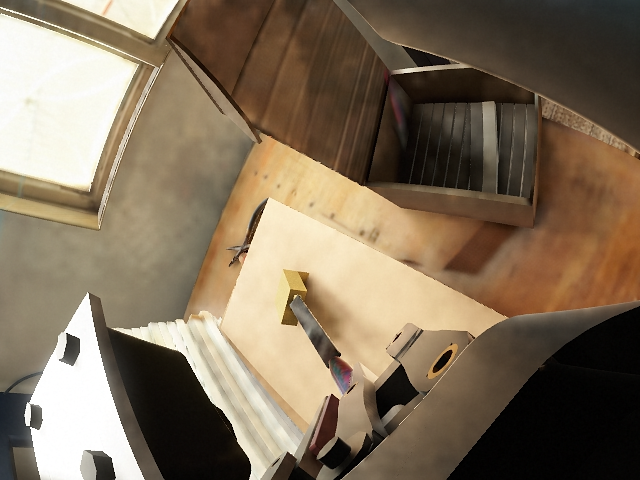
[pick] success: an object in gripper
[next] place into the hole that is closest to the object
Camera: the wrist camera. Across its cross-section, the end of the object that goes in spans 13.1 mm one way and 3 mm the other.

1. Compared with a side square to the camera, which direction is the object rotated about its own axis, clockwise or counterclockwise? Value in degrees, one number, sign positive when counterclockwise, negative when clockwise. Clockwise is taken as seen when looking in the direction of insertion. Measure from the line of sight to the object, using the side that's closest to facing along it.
22
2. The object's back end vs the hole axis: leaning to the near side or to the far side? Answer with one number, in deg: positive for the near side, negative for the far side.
5
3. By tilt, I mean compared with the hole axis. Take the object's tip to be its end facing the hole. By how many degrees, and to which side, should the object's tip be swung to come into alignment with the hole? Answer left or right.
5 degrees, right
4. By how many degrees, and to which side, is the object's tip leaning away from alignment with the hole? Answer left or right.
5 degrees, left
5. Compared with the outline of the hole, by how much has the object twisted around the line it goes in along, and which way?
Clockwise, 25°.
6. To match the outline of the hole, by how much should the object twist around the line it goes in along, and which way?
Anticlockwise, 25°.
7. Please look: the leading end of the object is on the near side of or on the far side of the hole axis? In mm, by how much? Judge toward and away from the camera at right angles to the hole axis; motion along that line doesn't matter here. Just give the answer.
near side, 4 mm
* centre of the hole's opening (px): [296, 303]
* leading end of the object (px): [294, 300]
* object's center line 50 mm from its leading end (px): [310, 325]
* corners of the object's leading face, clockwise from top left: [297, 294], [299, 295], [291, 306], [288, 305]
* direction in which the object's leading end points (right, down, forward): [-0.32, -0.21, 0.92]
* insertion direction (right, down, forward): [-0.26, -0.31, 0.91]
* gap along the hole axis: 1 mm
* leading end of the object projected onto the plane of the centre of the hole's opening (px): [294, 300]
